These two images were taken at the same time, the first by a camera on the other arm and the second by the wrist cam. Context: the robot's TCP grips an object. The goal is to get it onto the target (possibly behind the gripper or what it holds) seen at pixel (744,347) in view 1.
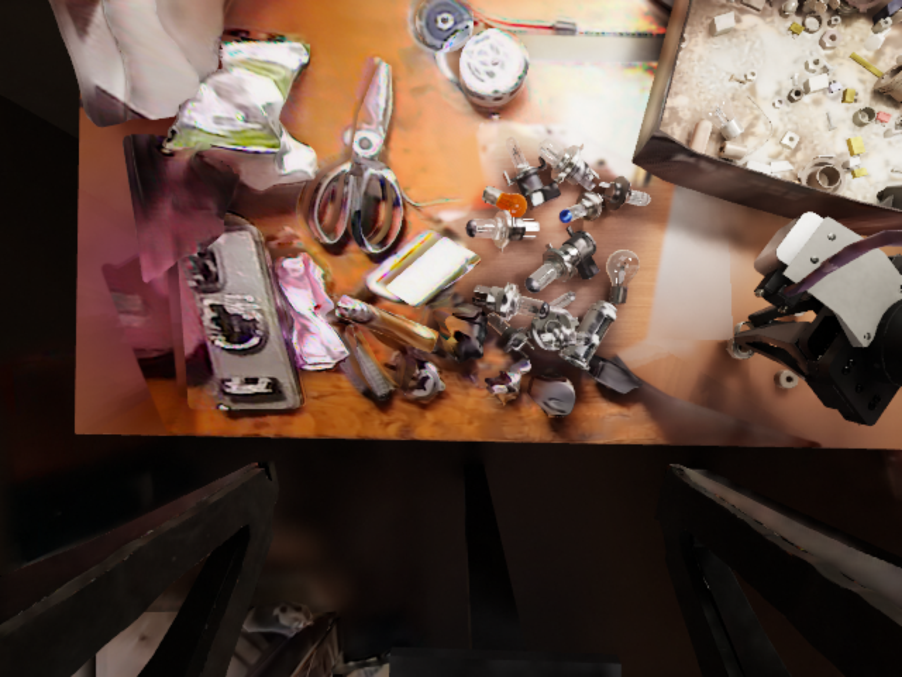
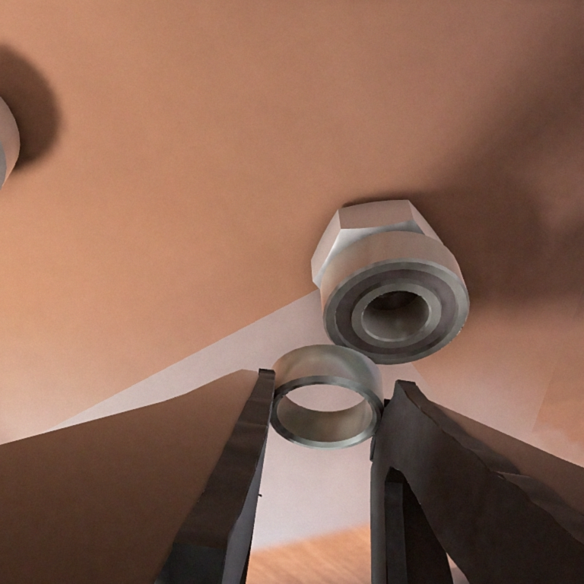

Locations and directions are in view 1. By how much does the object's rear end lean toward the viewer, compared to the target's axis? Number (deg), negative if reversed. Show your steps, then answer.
If it were straight, the object would be seen about 35° from end-on
It's seen about 37° from end-on
Its rear end leans 37 - 35 = 2° away from the viewer, so its leading end points toward the viewer
Answer: -2

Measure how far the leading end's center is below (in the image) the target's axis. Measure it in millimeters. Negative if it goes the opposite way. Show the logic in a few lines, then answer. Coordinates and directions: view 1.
Leading end at [742, 331], target at [744, 347]
Gap along the axis ≈ 3.0 mm
Pushed straight on, it lands at [740, 332]
Its miss has a component of 15.6 px toward the top of the picture
Scale that way ≈ 1.09 px/mm
Offset = 15.6 / 1.09 = 14.3 mm
Answer: -14.3

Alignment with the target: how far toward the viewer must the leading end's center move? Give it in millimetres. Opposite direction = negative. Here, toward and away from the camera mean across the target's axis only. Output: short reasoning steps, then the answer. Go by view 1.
View 1: leading end at [742, 331], target at [744, 347]
View 2: leading end at [325, 380], target at [396, 317]
Let g be the gap along the axis, d the offset away from view 1's camera, and s the offset downward in view 1
s ≈ -14.4 mm
In view 1 it looks -0.5 mm out along the axis: 0.57 g + 0.82 d + 0.02 s = -0.5
In view 2 it looks 7.6 mm out along the axis: 0.7 g - 0.66 d - 0.28 s = 7.6
Solving: g = 2.9 mm, d = -2.3 mm
Answer: -2.3

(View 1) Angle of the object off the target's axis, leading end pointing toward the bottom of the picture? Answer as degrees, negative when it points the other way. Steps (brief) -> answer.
Leading end at [742, 331]
10 mm back along its center line: [750, 330]
If it were straight, that would be at [750, 331]
The difference has a component of 0.9 px toward the top of the picture
At about 1.13 px/mm, that's 0.9 / 1.13 = 0.8 mm
Its rear end leans asin(0.8 / 10) = 5° that way, so its leading end points toward the bottom of the picture
Answer: +5
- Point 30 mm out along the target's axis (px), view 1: [769, 346]
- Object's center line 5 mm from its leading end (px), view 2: [324, 406]
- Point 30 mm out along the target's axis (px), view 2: [431, 502]
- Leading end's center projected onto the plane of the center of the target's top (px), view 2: [324, 366]

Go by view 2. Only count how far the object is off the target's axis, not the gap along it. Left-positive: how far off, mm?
11.6 mm

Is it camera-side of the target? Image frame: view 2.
No.

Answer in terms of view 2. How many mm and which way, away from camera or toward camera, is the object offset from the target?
8.7 mm away from the camera.
